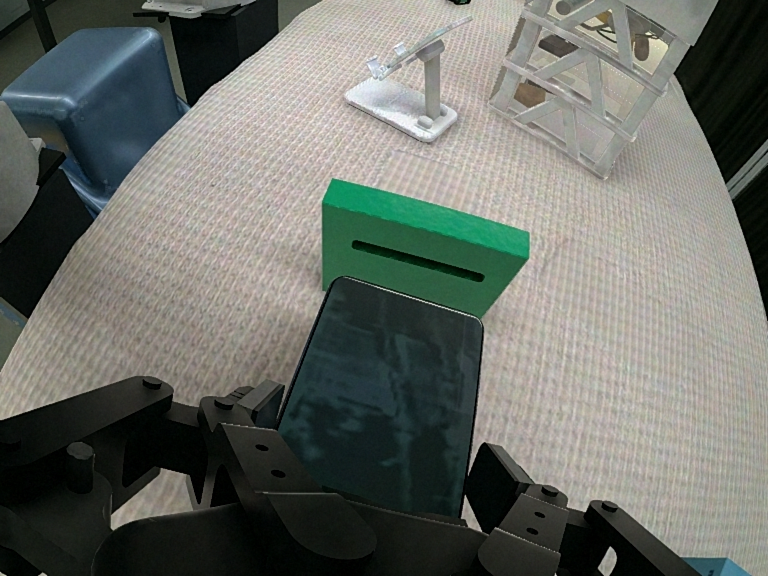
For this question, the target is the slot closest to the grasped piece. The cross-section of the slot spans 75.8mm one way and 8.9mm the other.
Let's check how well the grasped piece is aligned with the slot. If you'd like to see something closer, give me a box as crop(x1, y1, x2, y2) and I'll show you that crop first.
crop(130, 130, 570, 570)
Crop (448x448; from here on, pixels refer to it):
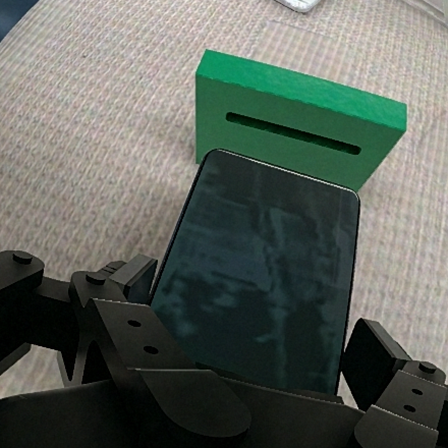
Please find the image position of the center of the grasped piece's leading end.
[285, 170]
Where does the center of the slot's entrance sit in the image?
[293, 133]
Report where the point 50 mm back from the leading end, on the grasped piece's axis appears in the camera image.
[262, 268]
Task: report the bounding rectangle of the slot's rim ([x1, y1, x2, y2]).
[225, 110, 363, 155]
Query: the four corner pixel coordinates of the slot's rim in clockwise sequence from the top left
[226, 110], [363, 147], [357, 155], [225, 120]
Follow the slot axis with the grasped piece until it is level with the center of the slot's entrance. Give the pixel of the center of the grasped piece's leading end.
[298, 114]
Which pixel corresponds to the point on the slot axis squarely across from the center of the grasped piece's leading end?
[282, 187]
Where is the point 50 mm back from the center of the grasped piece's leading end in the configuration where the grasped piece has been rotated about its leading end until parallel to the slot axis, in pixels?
[262, 274]
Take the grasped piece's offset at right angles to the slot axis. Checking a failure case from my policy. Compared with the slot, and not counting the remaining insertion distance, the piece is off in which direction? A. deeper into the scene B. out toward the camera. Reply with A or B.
B
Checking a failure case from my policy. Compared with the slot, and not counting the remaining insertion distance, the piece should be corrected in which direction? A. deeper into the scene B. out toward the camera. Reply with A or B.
A
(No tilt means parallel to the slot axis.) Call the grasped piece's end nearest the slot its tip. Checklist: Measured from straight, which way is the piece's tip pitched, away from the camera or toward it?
The tip is pitched 9° away from the camera.
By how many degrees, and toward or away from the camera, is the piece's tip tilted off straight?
9 degrees, away from the camera.
